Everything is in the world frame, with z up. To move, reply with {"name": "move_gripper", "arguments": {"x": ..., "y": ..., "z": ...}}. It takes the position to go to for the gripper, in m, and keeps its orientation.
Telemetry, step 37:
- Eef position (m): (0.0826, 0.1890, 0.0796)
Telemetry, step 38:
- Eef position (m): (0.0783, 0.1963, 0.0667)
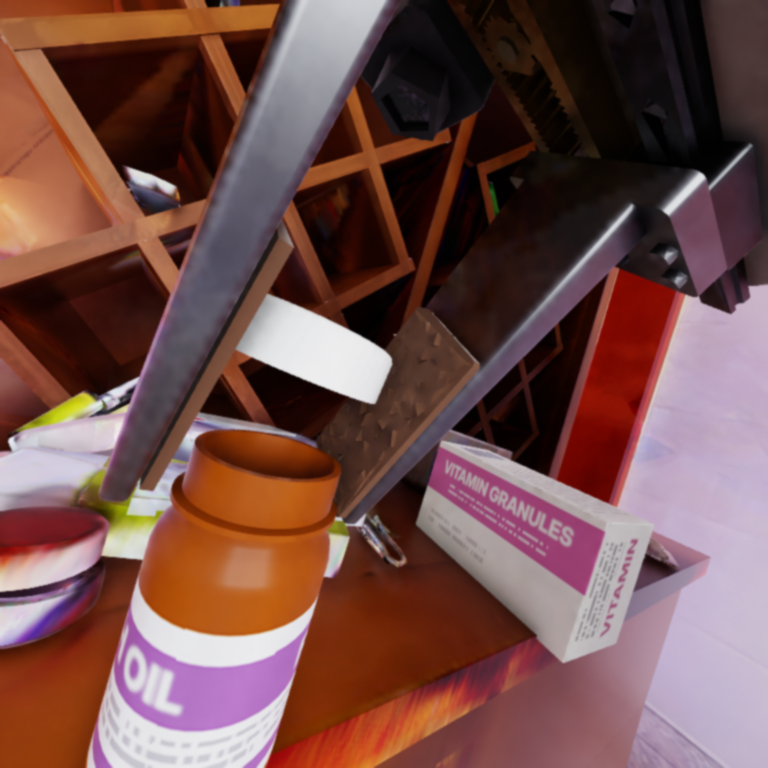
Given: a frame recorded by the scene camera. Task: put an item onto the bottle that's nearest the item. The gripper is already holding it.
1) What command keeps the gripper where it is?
{"name": "move_gripper", "arguments": {"x": 0.0783, "y": 0.1963, "z": 0.0667}}
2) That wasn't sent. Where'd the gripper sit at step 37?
(0.0826, 0.1890, 0.0796)
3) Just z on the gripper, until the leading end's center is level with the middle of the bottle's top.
{"name": "move_gripper", "arguments": {"x": 0.0783, "y": 0.1963, "z": 0.0480}}
